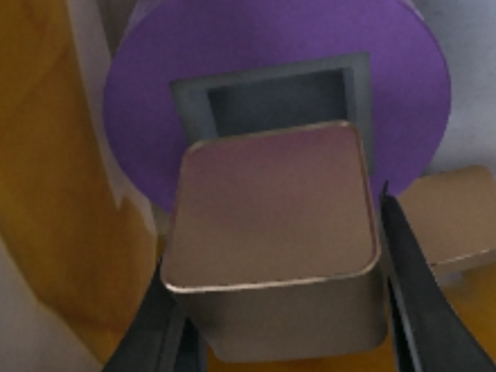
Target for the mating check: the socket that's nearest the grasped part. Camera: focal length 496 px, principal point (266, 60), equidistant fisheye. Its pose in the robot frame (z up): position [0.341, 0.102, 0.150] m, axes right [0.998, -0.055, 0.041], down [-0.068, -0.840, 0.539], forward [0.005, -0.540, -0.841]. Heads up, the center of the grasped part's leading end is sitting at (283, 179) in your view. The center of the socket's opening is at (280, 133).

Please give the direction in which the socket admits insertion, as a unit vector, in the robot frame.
[0.00, 0.00, -1.00]
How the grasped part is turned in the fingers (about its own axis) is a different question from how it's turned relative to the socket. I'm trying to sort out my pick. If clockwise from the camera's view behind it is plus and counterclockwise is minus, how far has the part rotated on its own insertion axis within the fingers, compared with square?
-4°
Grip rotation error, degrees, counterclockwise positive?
+4°
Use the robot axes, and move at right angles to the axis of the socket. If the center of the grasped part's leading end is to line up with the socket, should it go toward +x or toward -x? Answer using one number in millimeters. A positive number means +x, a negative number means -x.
0.1
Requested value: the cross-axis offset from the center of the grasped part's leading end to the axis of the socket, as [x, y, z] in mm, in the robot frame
[0.1, 4.0, 0.0]
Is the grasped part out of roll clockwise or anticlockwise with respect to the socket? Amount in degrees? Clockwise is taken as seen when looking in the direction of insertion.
anticlockwise, 3 deg
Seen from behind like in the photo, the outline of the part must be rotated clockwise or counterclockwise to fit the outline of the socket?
clockwise
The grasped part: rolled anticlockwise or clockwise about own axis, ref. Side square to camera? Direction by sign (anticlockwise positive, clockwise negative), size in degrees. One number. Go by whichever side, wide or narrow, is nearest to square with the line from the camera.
11
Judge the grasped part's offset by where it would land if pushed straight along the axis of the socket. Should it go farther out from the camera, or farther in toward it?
Farther in toward the camera, 4.0 mm.
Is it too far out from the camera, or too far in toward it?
Too far out from the camera, 4.0 mm.
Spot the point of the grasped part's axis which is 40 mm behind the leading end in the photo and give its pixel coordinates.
(284, 304)
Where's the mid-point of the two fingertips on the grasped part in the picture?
(284, 218)
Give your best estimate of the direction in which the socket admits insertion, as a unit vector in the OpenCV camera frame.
[-0.04, -0.54, 0.84]
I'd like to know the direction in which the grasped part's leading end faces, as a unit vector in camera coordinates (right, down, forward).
[0.02, -0.56, 0.83]
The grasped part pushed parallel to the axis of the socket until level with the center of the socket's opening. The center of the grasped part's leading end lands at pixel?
(280, 143)
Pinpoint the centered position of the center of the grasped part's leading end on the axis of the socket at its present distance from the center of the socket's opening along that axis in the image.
(283, 169)
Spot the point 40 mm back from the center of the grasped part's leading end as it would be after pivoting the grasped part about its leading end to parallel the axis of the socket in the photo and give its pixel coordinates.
(295, 302)
